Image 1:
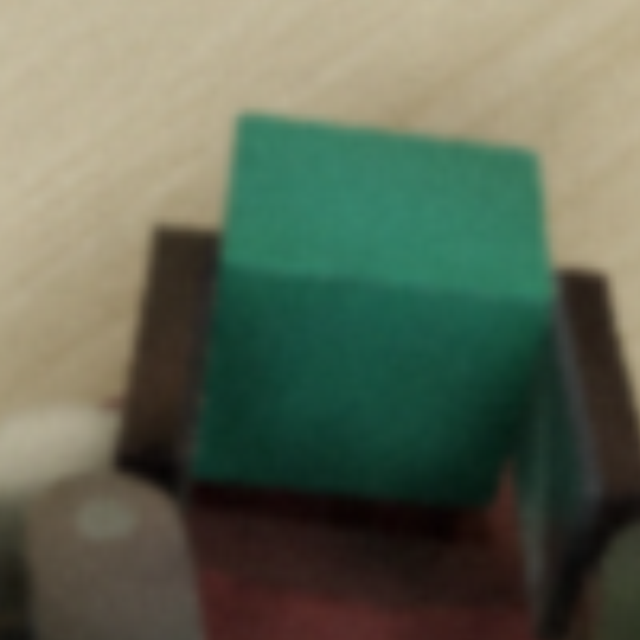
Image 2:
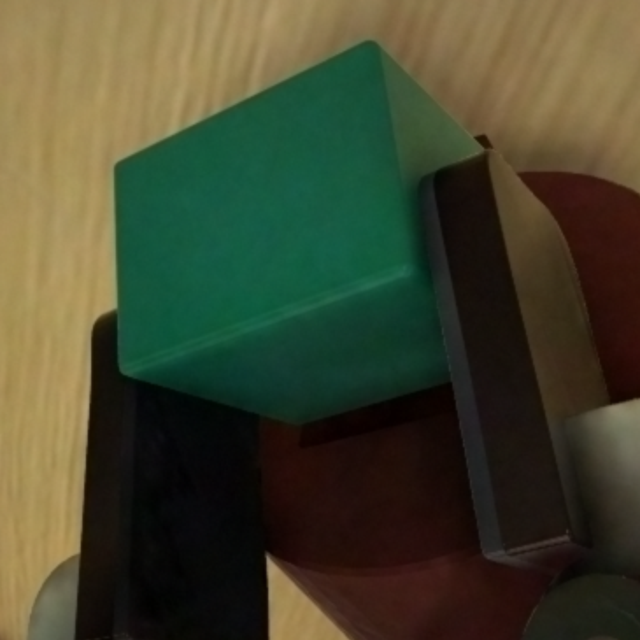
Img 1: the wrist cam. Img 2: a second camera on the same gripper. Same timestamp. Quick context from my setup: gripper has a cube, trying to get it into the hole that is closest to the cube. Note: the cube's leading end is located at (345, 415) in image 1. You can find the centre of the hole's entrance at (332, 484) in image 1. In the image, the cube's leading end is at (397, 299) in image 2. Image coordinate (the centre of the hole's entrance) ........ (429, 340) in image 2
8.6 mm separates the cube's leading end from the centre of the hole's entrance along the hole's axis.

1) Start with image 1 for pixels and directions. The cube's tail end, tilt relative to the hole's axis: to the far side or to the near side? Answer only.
Near side
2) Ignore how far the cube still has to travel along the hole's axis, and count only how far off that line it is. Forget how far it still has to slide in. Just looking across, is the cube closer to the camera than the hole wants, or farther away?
closer
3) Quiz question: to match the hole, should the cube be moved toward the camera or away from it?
Away from it
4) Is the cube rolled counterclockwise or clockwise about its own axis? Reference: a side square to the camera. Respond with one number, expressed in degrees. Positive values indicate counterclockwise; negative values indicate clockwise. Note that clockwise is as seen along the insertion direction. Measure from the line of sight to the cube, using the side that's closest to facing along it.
+7
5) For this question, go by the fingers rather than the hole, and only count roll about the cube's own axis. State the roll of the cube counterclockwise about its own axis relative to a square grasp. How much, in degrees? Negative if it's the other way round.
-1
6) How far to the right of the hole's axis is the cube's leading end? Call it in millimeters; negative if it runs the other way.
-0.1
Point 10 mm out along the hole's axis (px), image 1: (348, 401)
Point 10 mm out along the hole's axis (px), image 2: (394, 286)
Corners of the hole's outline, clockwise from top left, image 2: (326, 307), (556, 234), (565, 383), (297, 450)
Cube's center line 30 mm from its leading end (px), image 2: (252, 215)
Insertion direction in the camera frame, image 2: [0.48, 0.69, 0.54]
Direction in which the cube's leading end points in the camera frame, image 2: [0.52, 0.28, 0.80]
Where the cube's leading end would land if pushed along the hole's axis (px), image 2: (427, 344)
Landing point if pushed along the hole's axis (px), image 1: (331, 486)
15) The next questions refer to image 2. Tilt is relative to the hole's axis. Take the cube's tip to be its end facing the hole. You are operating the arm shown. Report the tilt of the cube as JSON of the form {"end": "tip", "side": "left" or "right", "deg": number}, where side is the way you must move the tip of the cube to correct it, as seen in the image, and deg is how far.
{"end": "tip", "side": "left", "deg": 14}
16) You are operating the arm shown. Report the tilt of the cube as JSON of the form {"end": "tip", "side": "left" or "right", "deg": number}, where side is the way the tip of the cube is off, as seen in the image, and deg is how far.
{"end": "tip", "side": "right", "deg": 14}
